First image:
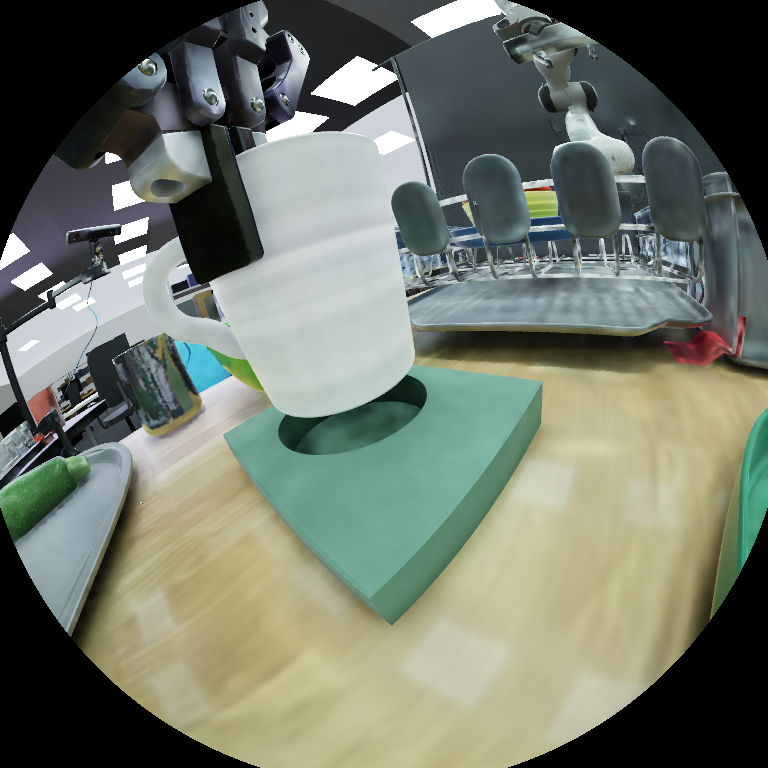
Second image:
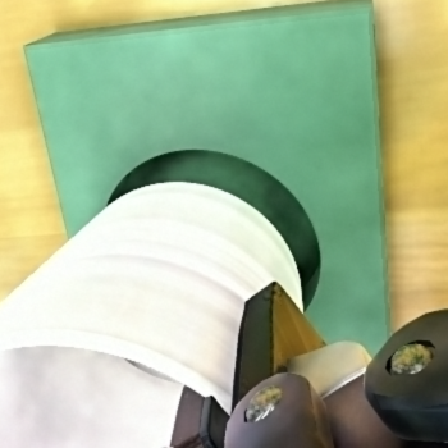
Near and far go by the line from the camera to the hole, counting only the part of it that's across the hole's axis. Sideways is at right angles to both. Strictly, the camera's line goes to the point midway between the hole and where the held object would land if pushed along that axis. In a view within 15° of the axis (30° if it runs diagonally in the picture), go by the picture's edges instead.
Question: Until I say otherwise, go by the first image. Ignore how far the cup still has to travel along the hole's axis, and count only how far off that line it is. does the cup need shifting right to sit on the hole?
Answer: no

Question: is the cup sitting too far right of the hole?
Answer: yes

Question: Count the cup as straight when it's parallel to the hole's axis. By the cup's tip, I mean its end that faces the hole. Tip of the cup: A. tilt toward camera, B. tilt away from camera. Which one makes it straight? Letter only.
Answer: A

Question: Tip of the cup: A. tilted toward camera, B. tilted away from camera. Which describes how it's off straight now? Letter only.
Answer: B

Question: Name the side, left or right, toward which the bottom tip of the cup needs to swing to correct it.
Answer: left

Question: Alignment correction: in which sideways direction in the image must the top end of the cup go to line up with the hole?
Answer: Right

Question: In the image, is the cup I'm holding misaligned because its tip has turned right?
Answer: Yes

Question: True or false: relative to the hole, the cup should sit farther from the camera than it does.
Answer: False
